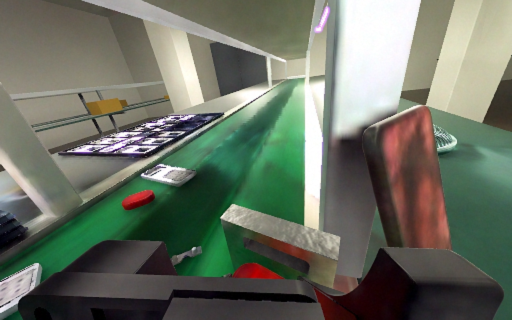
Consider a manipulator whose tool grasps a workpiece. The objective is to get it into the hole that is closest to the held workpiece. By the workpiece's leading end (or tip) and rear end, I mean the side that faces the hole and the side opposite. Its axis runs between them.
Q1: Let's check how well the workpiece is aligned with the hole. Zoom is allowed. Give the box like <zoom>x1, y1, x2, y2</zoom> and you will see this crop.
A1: <zoom>190, 170, 340, 320</zoom>
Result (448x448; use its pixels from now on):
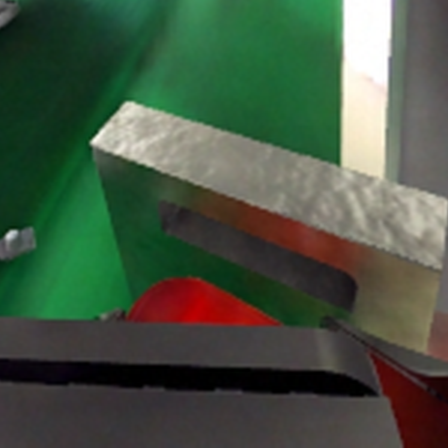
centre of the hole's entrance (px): (248, 251)
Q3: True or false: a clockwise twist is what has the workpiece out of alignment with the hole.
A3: True
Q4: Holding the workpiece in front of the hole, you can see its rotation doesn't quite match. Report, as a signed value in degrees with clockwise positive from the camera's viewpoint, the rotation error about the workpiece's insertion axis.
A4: +8 degrees
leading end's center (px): (248, 313)
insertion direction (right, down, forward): [0.46, -0.45, 0.77]
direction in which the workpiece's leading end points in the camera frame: [0.47, -0.44, 0.77]
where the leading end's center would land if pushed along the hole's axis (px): (260, 285)
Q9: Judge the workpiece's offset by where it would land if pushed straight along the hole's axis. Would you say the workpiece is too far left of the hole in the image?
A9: No
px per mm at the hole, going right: 3.8
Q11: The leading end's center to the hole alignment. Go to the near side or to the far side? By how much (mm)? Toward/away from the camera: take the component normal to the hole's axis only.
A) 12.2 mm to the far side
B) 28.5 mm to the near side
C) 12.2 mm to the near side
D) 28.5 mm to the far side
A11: C
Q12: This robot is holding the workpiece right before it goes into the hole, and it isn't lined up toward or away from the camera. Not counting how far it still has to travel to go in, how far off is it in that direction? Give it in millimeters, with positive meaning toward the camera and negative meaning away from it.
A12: -12.2 mm
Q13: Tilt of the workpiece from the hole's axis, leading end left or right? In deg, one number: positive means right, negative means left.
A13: 1
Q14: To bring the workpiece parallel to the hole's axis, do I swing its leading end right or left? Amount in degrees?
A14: left, 1°
